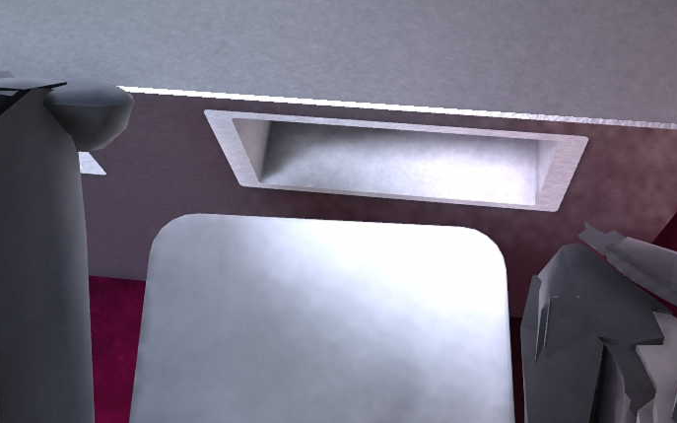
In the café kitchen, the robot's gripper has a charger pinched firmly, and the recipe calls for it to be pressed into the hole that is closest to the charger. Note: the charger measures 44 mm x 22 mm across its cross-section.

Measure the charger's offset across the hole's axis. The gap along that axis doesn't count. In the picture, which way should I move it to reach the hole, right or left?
right
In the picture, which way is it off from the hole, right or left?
left
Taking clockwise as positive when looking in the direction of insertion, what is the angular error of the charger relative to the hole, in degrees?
9.2°
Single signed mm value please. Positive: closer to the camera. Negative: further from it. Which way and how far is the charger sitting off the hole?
6.0
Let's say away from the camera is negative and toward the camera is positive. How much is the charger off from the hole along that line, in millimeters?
+6.0 mm
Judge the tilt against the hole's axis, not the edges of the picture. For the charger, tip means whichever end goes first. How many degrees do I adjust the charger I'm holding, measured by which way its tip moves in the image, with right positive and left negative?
5.6°
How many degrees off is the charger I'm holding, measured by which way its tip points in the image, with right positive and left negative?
-5.6°
